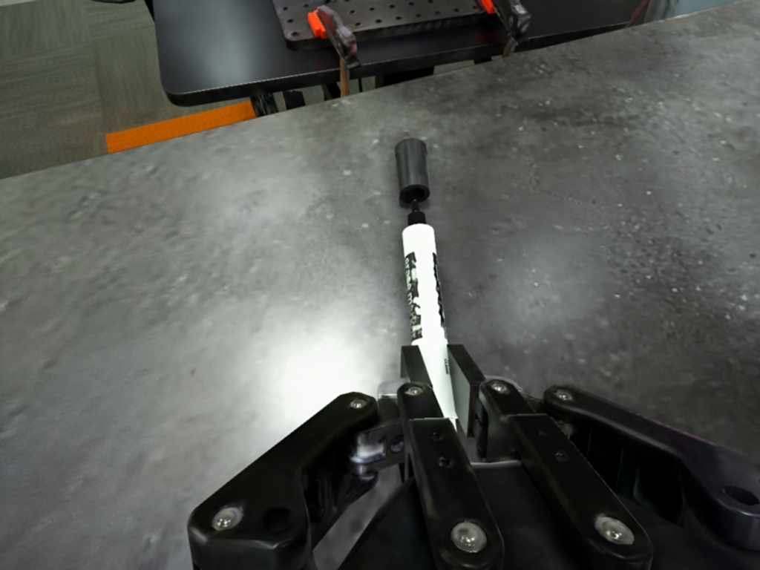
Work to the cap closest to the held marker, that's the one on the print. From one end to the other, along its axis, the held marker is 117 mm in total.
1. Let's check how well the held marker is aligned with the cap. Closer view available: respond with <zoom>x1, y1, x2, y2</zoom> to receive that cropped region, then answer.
<zoom>370, 170, 470, 270</zoom>
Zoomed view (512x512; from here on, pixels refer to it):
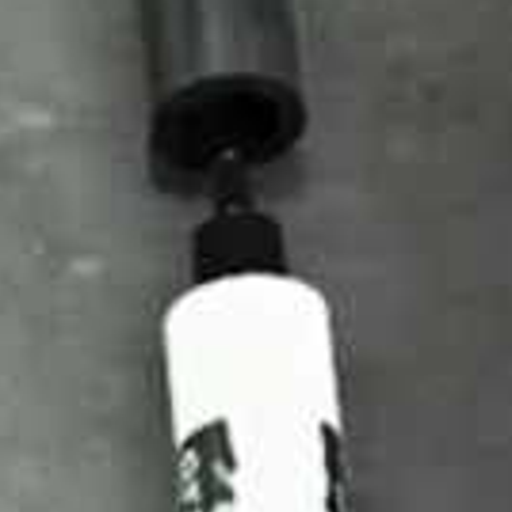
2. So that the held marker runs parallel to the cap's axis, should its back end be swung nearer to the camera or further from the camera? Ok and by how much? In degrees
further, 0.3°
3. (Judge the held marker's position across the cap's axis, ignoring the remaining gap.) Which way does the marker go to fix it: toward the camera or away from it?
Toward the camera, 1.6 mm.
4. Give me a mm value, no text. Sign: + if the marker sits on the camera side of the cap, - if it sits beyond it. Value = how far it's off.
-1.6
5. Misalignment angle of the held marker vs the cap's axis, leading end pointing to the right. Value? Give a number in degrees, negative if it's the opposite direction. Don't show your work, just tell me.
-0.2
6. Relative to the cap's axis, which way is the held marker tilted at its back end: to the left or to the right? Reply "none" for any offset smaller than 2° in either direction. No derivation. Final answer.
none
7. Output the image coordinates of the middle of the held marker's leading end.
(227, 152)
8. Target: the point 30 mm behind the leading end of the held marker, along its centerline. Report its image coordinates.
(253, 399)
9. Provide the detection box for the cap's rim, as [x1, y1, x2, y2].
[177, 91, 279, 156]
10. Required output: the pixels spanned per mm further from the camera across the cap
6.1
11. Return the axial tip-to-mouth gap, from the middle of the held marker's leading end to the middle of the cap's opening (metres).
0.0022 m
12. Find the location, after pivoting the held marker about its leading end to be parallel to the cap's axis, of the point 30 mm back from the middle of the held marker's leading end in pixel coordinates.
(252, 400)
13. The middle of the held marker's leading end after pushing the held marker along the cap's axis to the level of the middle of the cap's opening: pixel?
(226, 135)
